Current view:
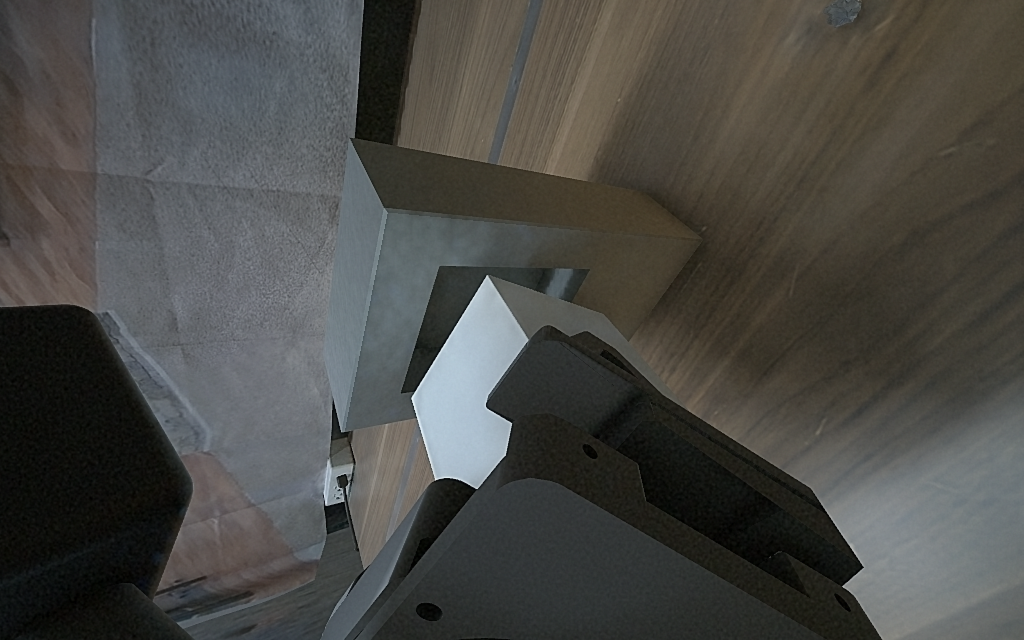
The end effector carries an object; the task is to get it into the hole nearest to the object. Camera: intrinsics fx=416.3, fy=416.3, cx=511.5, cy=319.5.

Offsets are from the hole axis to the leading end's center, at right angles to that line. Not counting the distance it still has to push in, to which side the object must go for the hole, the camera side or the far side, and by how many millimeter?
To the camera side, 5.7 mm.
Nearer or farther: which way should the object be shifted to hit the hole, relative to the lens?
Nearer
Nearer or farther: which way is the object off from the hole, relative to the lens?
Farther
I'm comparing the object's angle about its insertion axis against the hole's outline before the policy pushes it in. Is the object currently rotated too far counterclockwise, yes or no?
No.
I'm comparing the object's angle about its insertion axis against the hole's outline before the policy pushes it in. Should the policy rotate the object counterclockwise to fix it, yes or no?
Yes.
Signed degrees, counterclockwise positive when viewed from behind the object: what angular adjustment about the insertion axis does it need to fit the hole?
+14
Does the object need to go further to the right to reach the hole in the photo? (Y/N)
N
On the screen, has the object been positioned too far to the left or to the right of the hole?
It has been positioned too far to the right.
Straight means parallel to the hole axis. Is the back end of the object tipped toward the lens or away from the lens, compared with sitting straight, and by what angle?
Toward the lens, 7°
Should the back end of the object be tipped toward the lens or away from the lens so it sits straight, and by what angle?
Away from the lens, 7°
